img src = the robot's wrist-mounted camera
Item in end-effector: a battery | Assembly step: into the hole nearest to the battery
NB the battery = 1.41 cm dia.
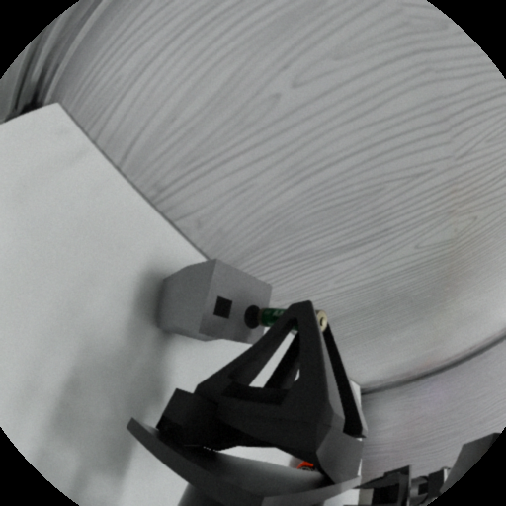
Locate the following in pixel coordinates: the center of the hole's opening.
(253, 317)
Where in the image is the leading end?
(263, 317)
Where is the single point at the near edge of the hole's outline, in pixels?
(244, 316)
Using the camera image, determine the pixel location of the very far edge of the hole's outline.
(261, 317)
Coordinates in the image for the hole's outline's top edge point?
(254, 305)
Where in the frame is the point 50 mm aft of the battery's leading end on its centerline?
(323, 321)
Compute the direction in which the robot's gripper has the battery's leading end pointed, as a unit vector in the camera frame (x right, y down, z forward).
[-0.66, 0.14, 0.74]
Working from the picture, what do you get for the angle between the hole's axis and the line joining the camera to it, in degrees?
43.9°
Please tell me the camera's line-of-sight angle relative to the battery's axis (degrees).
44.7°
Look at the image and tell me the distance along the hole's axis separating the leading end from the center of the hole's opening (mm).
4.7 mm
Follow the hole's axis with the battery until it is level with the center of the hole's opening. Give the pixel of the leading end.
(258, 316)
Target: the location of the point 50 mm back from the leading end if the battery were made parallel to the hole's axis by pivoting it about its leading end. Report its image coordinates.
(325, 319)
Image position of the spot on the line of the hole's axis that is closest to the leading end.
(257, 317)
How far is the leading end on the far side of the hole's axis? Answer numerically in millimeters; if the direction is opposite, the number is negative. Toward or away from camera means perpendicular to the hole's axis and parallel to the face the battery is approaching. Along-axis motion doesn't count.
5.7
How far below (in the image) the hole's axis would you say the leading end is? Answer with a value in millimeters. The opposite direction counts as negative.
-0.6
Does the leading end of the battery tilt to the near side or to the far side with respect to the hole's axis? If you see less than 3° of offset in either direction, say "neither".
neither
